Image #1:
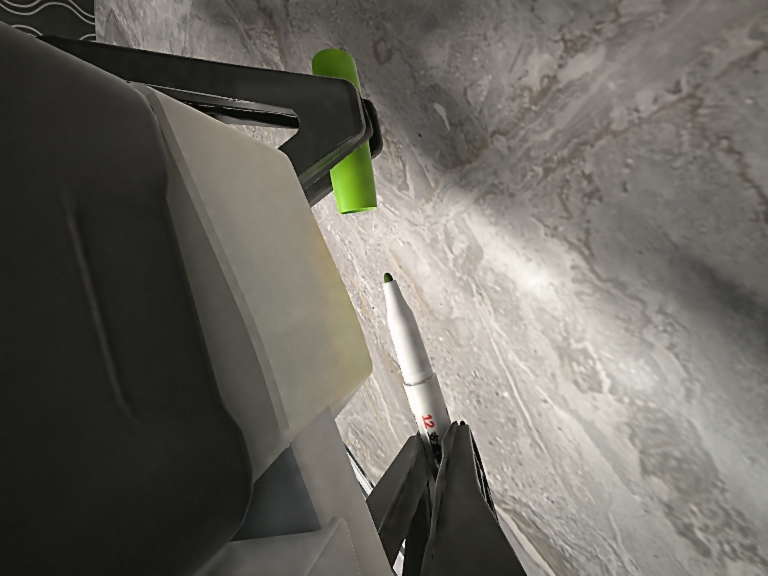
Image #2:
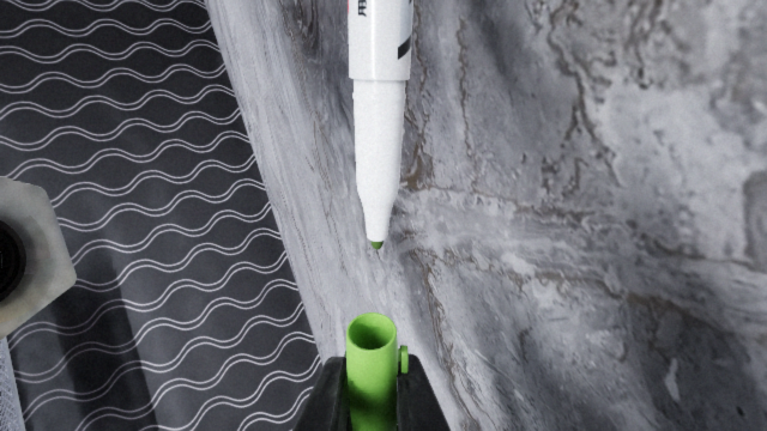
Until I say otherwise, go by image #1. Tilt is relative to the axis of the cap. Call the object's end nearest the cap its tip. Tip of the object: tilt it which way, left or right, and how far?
8° to the right
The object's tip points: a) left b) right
a
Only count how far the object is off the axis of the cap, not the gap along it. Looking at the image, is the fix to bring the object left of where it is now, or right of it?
The fix is to bring it left.
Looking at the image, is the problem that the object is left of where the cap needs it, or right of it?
It's right of it.
